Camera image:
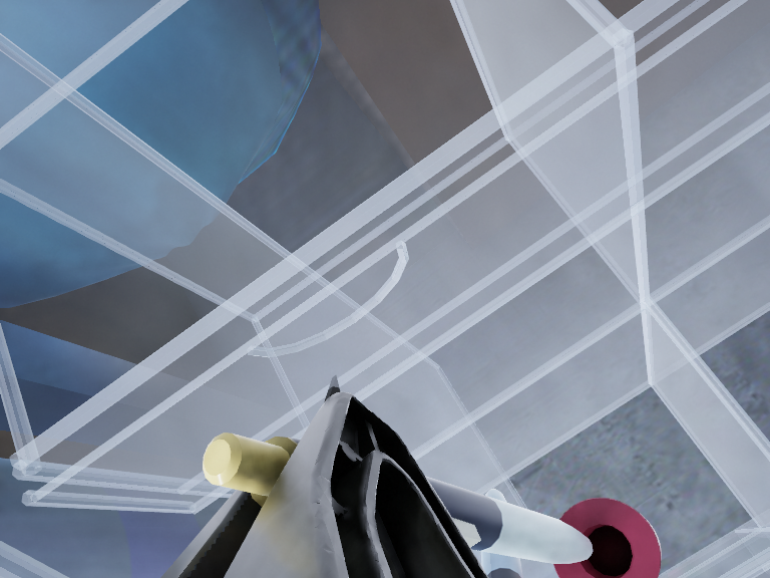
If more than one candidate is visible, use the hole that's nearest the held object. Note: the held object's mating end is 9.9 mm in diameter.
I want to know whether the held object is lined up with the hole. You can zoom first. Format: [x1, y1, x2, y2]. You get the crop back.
[530, 438, 670, 578]
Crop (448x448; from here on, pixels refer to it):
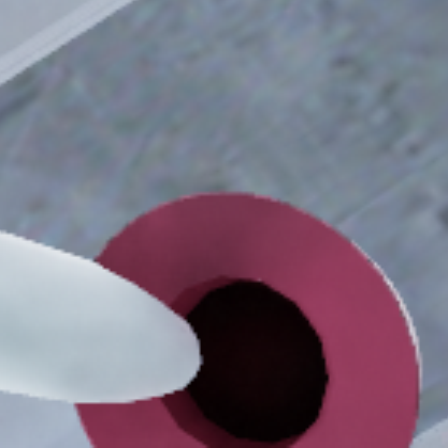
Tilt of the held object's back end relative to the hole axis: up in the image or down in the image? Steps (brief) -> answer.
Leading end at [186, 358]
30 mm back along its center line: [67, 327]
If it were straight, that would be at [148, 365]
The difference has a component of 36.8 px up in the image
At about 14.16 px/mm, that's 36.8 / 14.16 = 2.6 mm
Its back end leans asin(2.6 / 30) = 5° that way, so its leading end points down in the image
Final answer: Up
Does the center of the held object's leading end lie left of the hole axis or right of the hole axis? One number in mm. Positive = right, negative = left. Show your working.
Leading end at [186, 358], hole at [237, 365]
Gap along the axis ≈ 0.5 mm
Pushed straight in, it lands at [186, 357]
Its miss has a component of 50.6 px left
Scale that way ≈ 12.12 px/mm
Offset = 50.6 / 12.12 = 4.2 mm
Final answer: -4.2
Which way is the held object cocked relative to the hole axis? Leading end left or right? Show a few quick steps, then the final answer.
Leading end at [186, 358]
30 mm back along its center line: [67, 327]
If it were straight, that would be at [148, 365]
The difference has a component of 78.8 px left
At about 13.66 px/mm, that's 78.8 / 13.66 = 5.8 mm
Its back end leans asin(5.8 / 30) = 11° that way, so its leading end points right
Final answer: Right
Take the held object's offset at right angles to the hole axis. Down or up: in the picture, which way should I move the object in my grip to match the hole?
down
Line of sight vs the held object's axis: 17°
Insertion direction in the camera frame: [0.35, 0.31, 0.89]
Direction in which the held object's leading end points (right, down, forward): [0.52, 0.36, 0.78]
